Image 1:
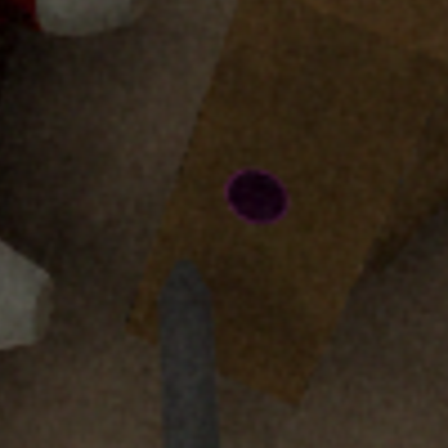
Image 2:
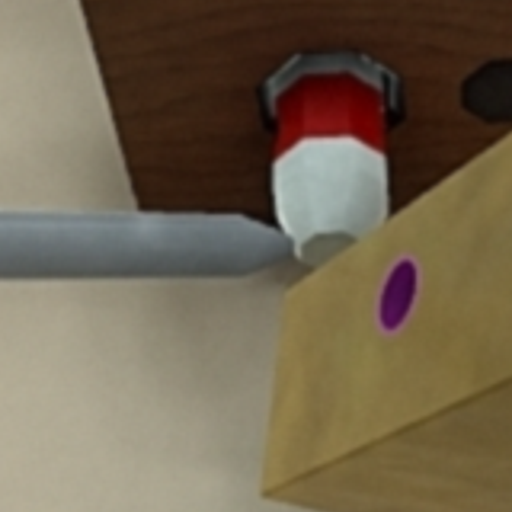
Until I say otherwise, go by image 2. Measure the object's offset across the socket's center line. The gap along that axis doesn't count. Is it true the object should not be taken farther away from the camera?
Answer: Yes
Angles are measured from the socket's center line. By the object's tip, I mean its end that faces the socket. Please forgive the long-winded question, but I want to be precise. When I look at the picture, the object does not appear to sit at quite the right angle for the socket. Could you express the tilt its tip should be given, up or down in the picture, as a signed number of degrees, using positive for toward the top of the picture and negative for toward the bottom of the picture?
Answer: -14°
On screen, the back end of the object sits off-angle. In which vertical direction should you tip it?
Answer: Up
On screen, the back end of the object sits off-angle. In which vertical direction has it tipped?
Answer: Down
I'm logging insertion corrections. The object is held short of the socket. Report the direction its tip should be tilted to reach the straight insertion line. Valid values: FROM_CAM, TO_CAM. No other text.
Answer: TO_CAM
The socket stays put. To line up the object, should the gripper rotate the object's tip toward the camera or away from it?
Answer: Rotate the tip 14° toward the camera.
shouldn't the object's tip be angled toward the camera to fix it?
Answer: yes
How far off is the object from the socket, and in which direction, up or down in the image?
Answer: 1 mm up
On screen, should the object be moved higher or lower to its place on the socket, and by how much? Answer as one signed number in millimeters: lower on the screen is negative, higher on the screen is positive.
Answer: -1 mm
